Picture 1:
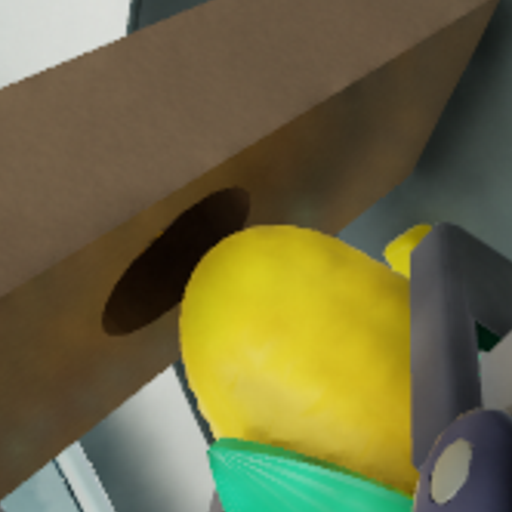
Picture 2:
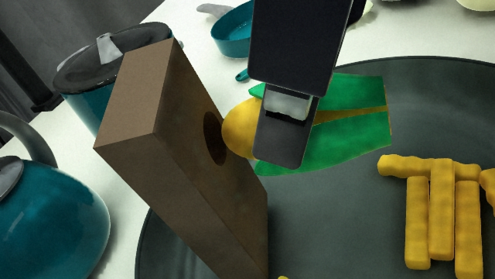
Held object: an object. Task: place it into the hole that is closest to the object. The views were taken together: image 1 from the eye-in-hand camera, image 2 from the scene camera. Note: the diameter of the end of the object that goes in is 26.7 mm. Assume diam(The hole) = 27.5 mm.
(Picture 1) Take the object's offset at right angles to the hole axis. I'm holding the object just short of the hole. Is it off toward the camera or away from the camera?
It's off toward the camera.

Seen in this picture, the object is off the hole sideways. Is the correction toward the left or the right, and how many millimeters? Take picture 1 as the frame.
Toward the left, 3.4 mm

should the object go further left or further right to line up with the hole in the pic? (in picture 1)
further left

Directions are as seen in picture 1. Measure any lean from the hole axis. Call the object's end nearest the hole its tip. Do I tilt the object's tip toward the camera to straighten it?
No.

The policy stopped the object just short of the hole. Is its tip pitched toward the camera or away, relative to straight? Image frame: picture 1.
Its tip is pitched toward the camera.
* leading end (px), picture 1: (209, 254)
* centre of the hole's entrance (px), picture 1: (180, 261)
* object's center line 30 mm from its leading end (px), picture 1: (365, 412)
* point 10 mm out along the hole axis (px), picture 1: (228, 309)
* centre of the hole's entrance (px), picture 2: (215, 138)
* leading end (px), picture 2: (223, 134)
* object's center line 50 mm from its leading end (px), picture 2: (324, 116)
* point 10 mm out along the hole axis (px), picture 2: (234, 133)
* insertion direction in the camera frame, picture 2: [-0.94, 0.22, 0.28]
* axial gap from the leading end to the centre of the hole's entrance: 3.1 mm
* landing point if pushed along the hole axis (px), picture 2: (217, 136)
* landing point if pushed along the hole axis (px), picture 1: (195, 240)
